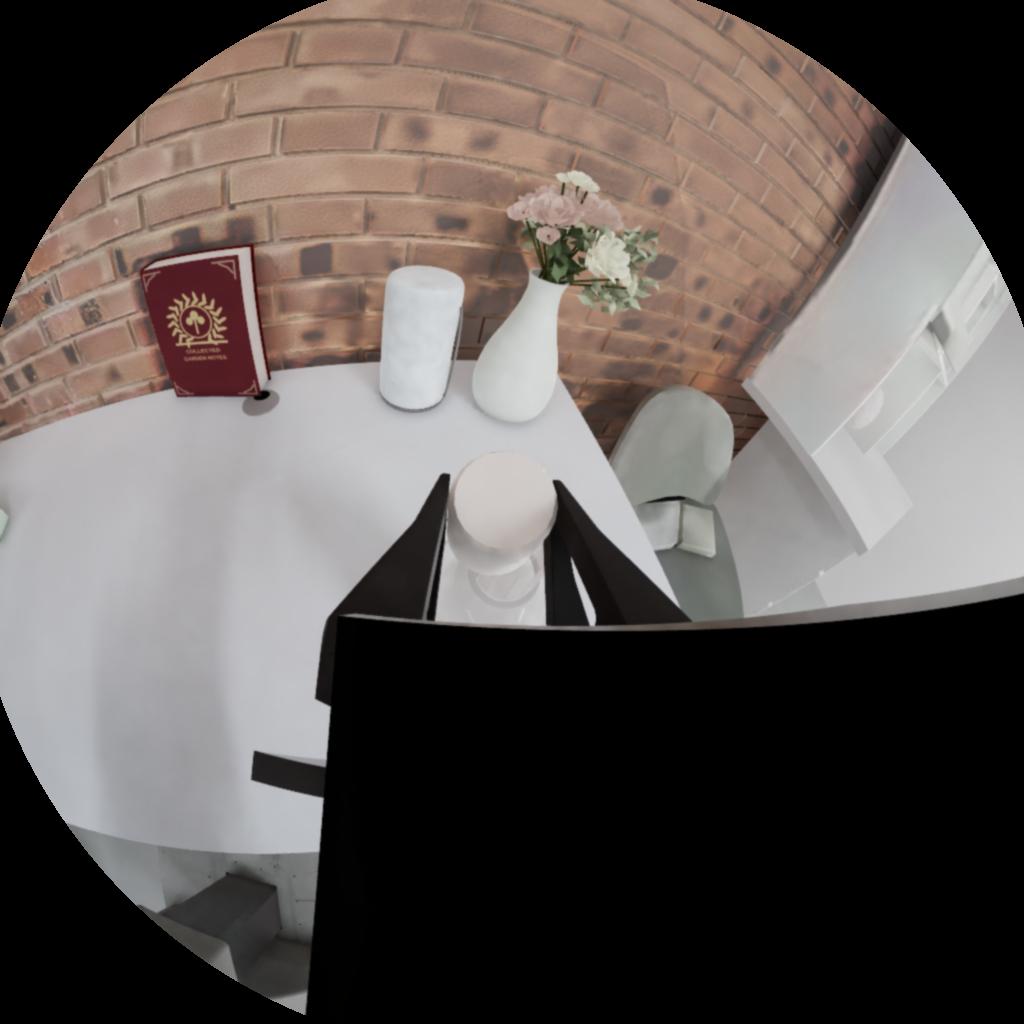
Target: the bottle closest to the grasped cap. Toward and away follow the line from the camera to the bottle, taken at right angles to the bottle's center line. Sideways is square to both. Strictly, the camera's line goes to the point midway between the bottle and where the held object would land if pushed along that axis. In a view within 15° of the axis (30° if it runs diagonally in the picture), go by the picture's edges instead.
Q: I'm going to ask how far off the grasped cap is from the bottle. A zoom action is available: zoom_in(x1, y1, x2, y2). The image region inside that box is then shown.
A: zoom_in(350, 420, 580, 650)
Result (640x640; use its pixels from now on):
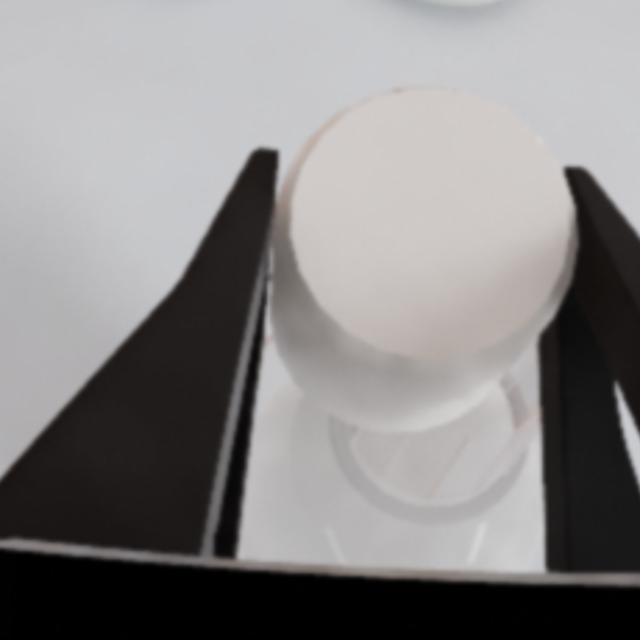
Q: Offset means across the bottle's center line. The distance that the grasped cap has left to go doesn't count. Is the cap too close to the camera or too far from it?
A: Too close
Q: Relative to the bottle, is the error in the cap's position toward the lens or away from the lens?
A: Toward the lens
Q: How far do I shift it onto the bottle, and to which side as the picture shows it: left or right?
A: 12.9 mm to the right
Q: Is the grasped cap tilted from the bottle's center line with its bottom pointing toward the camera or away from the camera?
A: away
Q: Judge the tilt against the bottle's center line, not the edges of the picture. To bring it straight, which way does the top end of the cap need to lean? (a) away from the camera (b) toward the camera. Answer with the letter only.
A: a
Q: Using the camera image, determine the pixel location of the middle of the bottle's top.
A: (473, 348)
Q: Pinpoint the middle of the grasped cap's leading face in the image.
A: (399, 300)
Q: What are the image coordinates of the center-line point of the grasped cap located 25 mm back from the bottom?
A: (426, 232)
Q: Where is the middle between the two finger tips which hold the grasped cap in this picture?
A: (415, 190)
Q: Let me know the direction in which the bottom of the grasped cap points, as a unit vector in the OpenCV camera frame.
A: [-0.17, 0.35, 0.92]
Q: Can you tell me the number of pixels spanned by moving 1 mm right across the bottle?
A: 6.4
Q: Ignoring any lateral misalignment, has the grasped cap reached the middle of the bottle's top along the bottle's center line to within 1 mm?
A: no
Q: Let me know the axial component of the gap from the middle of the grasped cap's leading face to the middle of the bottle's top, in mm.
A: 16.2 mm
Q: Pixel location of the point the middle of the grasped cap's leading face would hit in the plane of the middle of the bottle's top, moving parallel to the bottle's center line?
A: (376, 355)
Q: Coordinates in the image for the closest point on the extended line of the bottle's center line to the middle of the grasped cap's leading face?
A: (503, 294)
